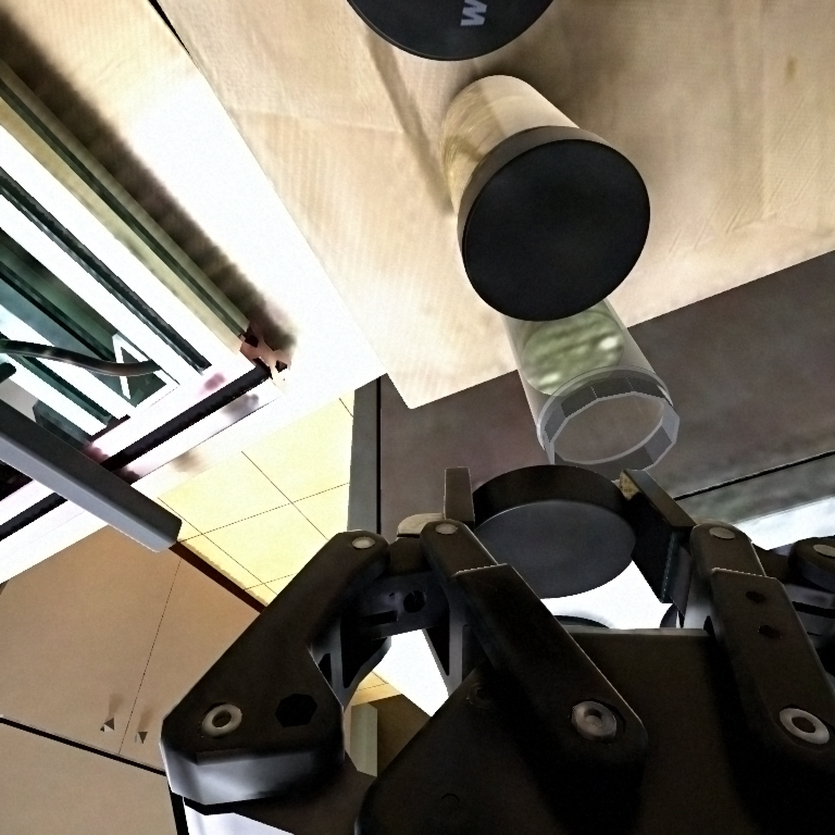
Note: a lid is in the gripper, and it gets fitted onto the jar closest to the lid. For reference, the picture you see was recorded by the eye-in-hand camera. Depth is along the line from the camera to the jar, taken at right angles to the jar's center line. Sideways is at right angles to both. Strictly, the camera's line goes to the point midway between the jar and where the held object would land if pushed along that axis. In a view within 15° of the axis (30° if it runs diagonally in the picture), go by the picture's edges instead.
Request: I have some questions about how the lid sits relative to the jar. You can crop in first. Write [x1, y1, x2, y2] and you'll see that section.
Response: [330, 260, 810, 740]
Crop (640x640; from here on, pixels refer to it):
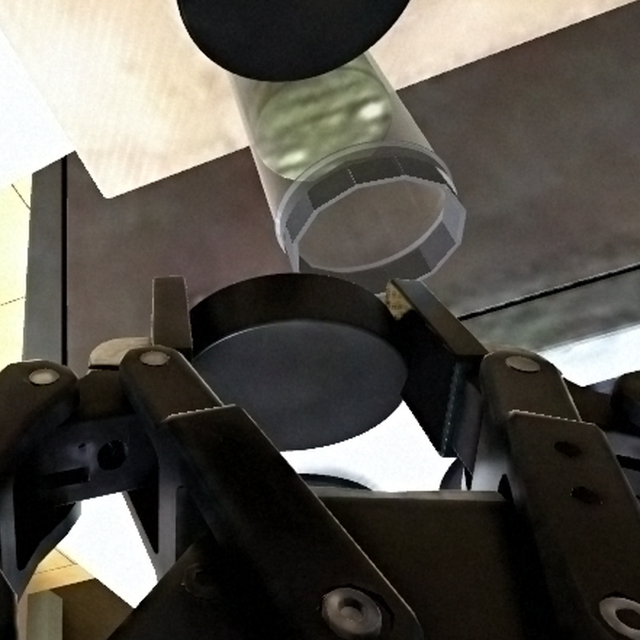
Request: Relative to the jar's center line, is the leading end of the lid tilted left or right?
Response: Right
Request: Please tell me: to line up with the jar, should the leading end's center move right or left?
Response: Right
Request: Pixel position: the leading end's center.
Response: (282, 346)
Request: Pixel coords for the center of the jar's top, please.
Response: (377, 242)
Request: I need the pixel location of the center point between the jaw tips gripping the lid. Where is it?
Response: (279, 312)
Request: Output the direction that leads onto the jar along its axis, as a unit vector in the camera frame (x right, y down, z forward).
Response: [-0.05, -0.66, 0.75]
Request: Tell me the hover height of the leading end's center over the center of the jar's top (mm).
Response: 27.0
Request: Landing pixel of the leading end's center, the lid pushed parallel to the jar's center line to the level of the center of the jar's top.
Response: (258, 262)
